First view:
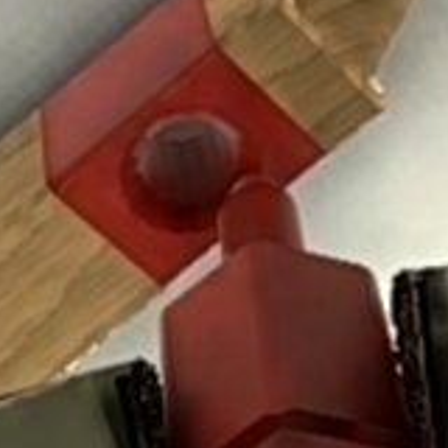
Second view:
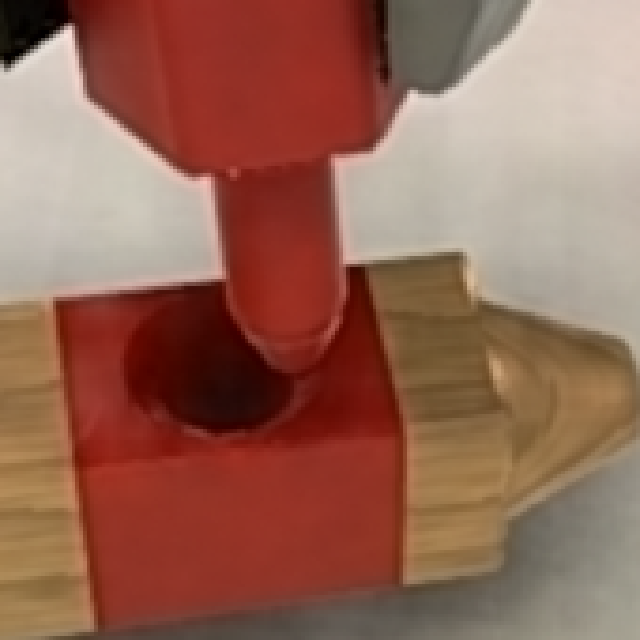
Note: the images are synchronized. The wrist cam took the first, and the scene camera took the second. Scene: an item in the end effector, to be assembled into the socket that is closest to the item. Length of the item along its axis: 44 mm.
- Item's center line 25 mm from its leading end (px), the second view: (255,32)
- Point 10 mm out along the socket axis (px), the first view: (204,231)
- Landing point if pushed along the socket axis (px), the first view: (248,169)
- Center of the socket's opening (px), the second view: (225,360)
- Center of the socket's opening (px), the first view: (191,172)
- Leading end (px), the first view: (253,187)
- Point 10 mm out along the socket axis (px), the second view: (218,246)

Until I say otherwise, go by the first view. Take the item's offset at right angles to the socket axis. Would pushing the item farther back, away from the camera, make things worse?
Yes
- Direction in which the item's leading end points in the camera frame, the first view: [-0.16, -0.46, 0.87]

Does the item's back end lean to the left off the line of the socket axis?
Yes

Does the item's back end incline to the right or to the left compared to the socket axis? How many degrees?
Left, 4 degrees

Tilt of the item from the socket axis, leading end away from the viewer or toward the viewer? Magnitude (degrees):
0 degrees
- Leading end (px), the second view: (294,356)
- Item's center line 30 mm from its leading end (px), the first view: (285,398)
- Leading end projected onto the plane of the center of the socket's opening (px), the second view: (295,392)
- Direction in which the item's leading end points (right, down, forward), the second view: [-0.03, 0.69, 0.72]

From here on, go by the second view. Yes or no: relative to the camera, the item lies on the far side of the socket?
No
